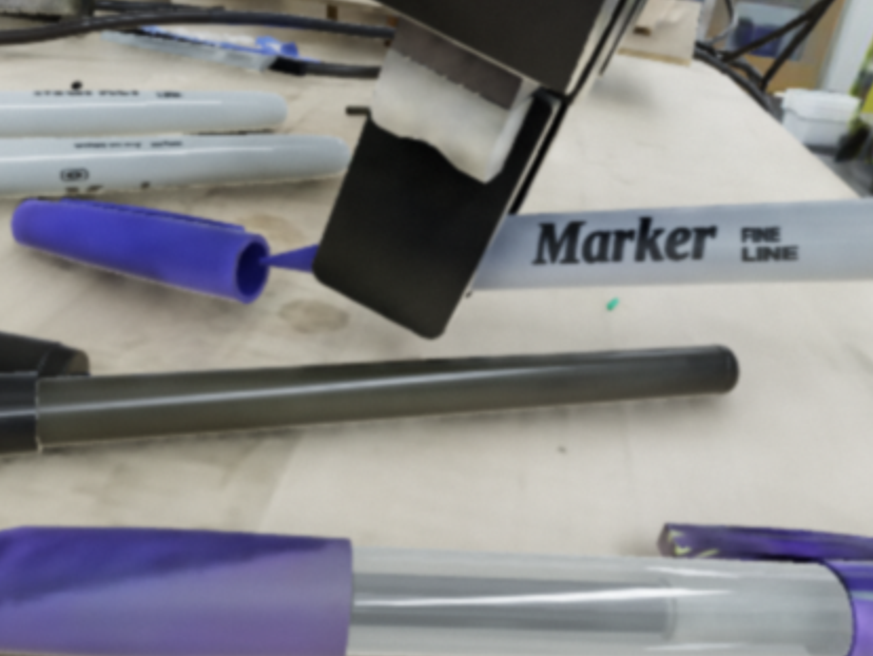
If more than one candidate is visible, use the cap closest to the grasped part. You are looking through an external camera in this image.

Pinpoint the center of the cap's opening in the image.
[252, 269]
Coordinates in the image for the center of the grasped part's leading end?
[259, 261]
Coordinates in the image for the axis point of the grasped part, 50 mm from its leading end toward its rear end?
[567, 250]
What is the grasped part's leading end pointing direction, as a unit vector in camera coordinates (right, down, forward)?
[-0.94, 0.02, 0.33]
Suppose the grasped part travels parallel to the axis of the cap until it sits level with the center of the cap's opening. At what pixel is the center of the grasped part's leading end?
[247, 259]
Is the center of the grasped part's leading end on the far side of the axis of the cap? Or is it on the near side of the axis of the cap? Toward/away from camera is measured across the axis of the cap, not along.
Near side
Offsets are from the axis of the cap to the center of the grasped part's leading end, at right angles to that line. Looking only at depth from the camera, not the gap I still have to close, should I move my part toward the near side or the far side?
Toward the far side.
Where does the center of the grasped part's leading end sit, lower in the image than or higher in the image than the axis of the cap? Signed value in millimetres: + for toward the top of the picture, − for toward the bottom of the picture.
+1.4
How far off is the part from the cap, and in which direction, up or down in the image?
1.4 mm up
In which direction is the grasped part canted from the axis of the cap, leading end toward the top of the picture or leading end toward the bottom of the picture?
Down
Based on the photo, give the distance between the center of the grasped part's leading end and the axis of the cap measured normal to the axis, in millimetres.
2.4 mm
